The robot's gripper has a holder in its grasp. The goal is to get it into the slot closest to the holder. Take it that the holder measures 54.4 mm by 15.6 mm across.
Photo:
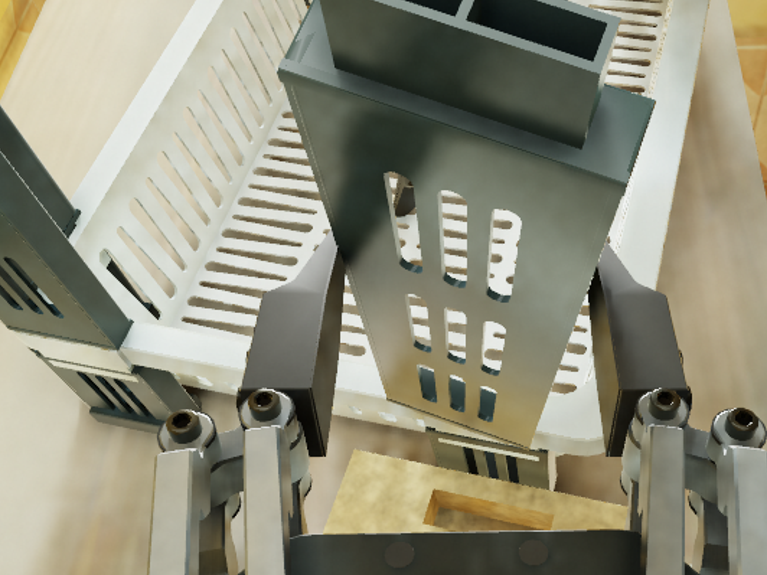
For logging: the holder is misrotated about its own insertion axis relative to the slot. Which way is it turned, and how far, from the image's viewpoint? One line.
clockwise 5 degrees
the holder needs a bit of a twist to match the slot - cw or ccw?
ccw
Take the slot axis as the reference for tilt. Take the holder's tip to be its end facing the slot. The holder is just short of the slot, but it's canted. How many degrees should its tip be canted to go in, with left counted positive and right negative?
-3°
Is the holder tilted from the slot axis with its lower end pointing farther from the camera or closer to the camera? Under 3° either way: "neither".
farther
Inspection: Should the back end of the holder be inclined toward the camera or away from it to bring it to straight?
The back end should be inclined 16° away from the camera.
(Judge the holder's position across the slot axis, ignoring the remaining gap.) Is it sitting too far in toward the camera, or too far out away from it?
Too far out away from it
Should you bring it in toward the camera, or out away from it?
In toward the camera
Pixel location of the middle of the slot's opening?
(488, 519)
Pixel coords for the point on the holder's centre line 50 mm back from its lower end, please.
(464, 381)
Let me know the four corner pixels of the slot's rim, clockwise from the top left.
(433, 488), (554, 514), (545, 551), (422, 523)
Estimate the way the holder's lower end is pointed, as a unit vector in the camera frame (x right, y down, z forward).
[-0.05, 0.29, 0.96]
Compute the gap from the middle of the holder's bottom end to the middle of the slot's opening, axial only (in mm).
69 mm
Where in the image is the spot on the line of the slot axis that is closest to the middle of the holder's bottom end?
(475, 450)
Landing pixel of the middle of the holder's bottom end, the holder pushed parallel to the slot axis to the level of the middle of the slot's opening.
(479, 489)
